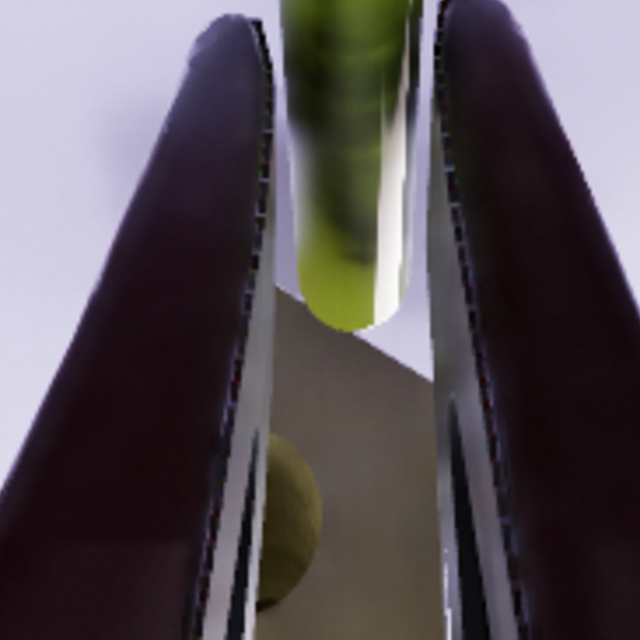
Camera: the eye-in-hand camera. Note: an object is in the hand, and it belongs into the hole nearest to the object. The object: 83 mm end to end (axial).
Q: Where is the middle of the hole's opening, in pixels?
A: (240, 520)

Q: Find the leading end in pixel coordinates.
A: (353, 273)

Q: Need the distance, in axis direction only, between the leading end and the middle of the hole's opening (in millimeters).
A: 19.3

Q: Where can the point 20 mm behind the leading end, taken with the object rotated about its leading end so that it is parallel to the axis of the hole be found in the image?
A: (349, 123)

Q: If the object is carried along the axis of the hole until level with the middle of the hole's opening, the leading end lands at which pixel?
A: (357, 391)

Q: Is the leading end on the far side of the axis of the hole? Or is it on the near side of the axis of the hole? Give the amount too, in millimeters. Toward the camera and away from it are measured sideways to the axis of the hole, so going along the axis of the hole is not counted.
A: 7.0 mm to the far side

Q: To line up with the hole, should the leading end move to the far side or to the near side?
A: Near side

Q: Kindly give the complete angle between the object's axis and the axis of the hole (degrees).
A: 0
